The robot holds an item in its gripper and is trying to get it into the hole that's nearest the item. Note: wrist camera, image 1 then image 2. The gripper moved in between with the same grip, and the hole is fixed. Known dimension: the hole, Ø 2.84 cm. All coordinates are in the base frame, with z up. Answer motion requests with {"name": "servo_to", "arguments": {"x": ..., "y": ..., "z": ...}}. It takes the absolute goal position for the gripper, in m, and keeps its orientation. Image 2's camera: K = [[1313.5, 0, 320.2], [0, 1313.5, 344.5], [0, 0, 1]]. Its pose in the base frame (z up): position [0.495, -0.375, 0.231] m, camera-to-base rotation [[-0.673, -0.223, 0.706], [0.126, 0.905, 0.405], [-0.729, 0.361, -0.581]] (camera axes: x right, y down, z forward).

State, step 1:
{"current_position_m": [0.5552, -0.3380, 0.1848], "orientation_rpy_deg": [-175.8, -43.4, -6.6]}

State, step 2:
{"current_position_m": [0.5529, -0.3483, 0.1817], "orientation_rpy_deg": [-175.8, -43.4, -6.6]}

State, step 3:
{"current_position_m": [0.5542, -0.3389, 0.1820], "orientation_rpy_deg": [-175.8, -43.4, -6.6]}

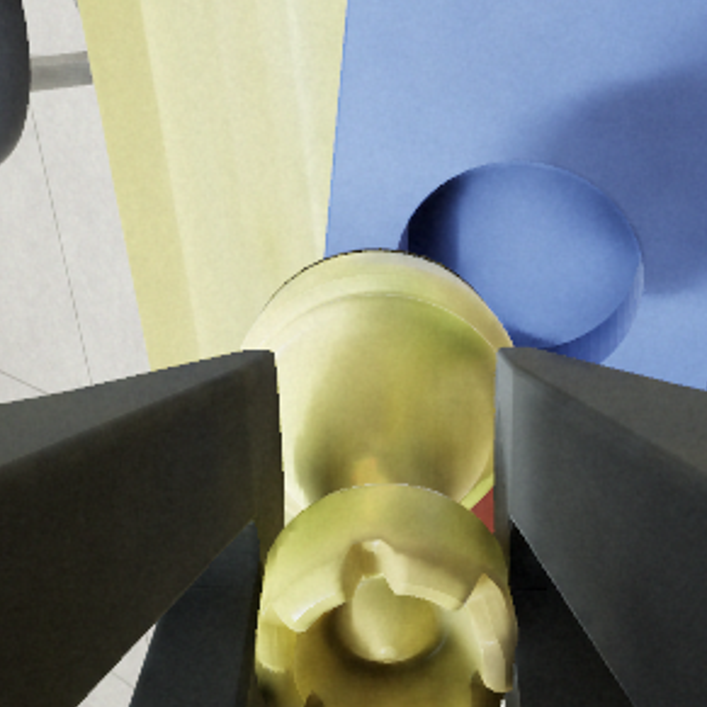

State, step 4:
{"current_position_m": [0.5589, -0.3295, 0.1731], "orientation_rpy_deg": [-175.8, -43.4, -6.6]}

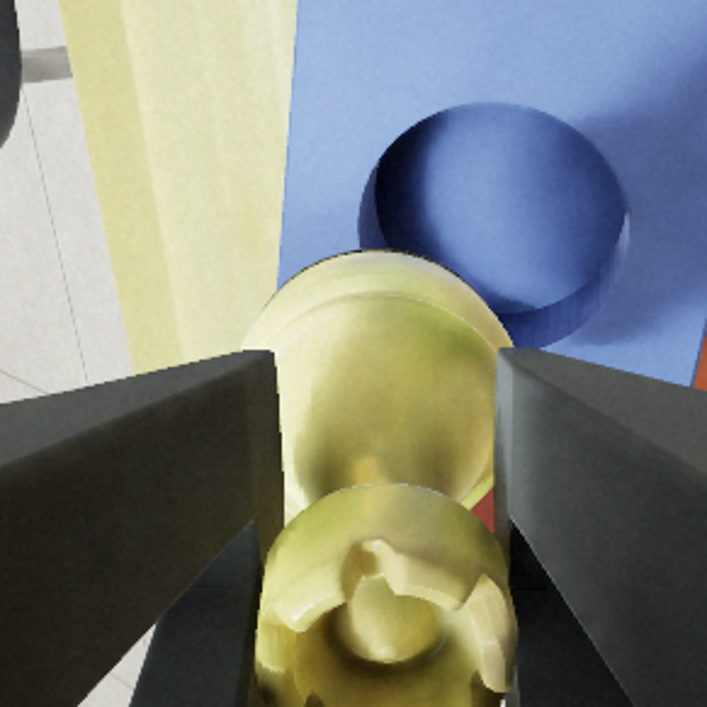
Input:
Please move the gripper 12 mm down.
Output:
{"name": "servo_to", "arguments": {"x": 0.5589, "y": -0.3295, "z": 0.1611}}
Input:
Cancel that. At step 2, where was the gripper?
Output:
[0.5529, -0.3483, 0.1817]
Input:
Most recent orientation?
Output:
[-175.8, -43.4, -6.6]
